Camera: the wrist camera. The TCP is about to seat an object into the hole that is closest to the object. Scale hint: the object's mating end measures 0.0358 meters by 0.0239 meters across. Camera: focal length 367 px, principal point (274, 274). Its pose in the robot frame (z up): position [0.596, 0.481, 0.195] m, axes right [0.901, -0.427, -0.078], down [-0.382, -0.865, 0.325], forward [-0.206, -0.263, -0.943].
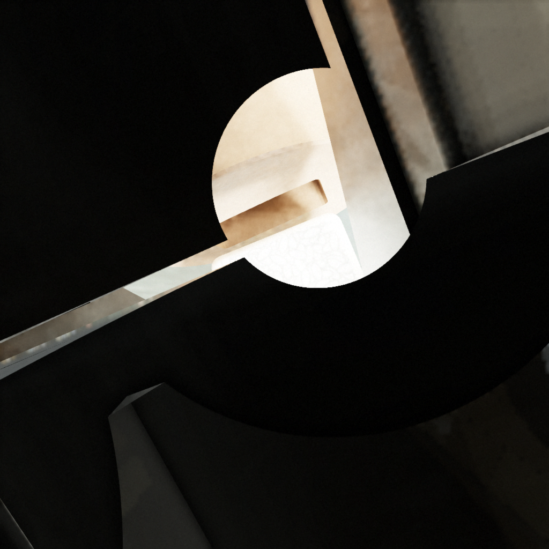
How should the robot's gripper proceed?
Roll the object 6° anticlockwise, as seen from its back end. Then guide it straight in.

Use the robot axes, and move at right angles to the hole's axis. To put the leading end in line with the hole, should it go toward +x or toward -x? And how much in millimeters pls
0.4 mm -x

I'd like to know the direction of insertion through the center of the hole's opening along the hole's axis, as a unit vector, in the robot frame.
[0.00, 0.91, -0.42]

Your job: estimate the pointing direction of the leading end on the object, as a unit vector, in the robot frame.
[0.00, 0.91, -0.43]

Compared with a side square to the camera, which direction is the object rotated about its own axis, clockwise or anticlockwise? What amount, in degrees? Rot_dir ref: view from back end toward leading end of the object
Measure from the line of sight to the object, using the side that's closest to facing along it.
3° anticlockwise
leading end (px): (276, 242)
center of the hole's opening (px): (265, 218)
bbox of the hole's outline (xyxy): [190, 176, 328, 249]
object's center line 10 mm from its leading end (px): (288, 275)
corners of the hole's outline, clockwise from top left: (190, 236), (318, 176), (328, 202), (225, 249)
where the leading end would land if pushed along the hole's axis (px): (266, 217)
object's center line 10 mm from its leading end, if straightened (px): (288, 275)
